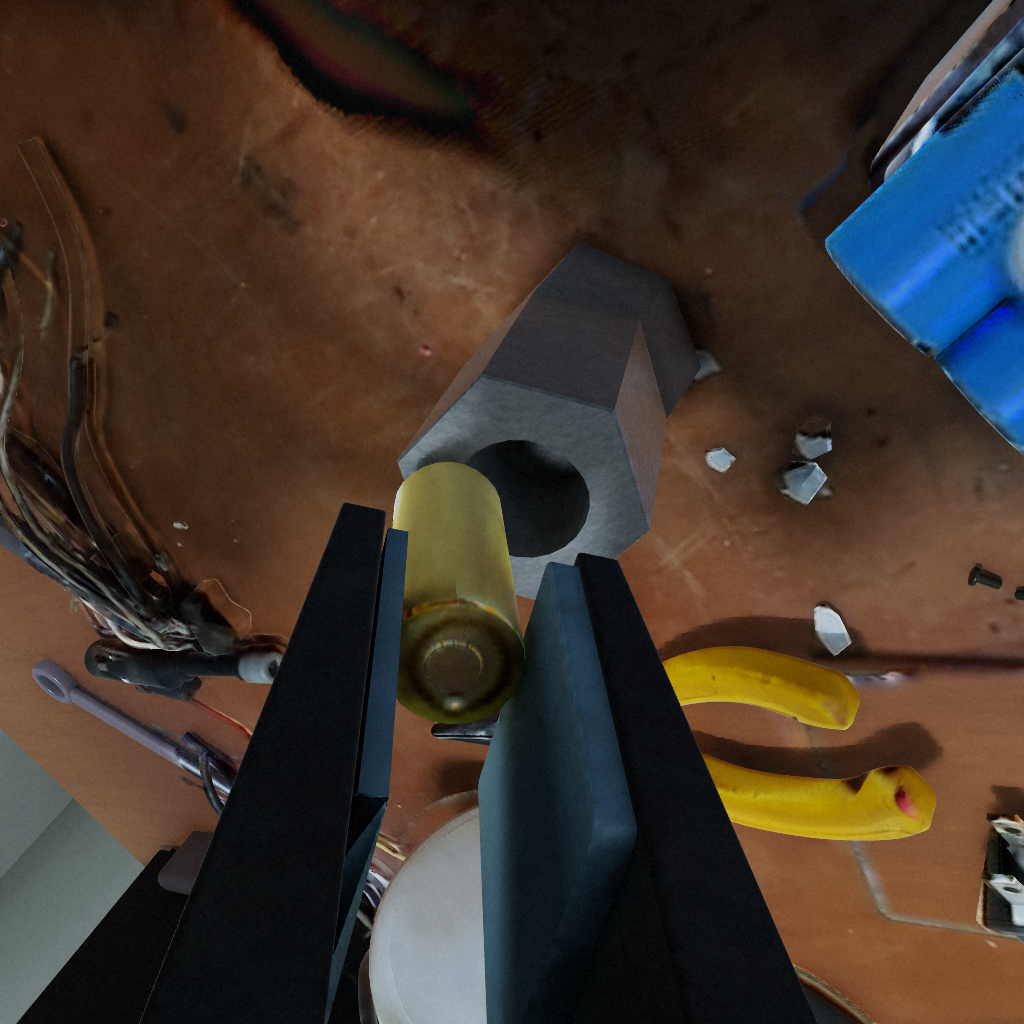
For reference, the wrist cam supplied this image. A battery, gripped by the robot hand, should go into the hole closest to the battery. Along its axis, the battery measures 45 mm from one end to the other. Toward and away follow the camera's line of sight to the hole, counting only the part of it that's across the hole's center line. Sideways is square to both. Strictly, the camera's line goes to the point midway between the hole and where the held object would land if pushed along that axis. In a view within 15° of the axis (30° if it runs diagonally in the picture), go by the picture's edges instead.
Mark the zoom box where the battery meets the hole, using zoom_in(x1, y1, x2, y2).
zoom_in(220, 220, 720, 720)
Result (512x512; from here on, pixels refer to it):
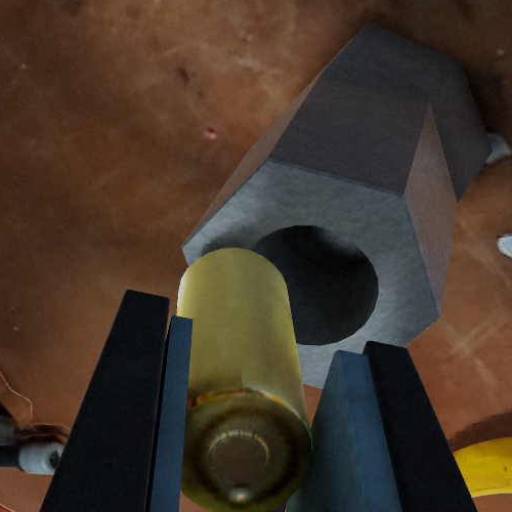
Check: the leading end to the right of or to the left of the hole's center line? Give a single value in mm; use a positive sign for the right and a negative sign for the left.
-8.6
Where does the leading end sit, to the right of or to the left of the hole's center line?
Left
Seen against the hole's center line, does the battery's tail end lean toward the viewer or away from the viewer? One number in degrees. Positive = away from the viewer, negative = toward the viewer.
-11
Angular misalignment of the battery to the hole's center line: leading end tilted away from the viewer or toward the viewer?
Away
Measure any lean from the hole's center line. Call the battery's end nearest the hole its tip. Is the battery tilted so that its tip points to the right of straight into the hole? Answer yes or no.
no
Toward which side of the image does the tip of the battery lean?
Left
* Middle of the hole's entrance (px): (308, 283)
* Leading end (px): (233, 291)
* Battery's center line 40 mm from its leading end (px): (237, 431)
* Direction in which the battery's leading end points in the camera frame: [-0.07, -0.35, 0.93]
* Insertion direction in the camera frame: [0.18, -0.43, 0.88]
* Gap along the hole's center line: 4.4 mm
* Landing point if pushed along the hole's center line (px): (240, 278)
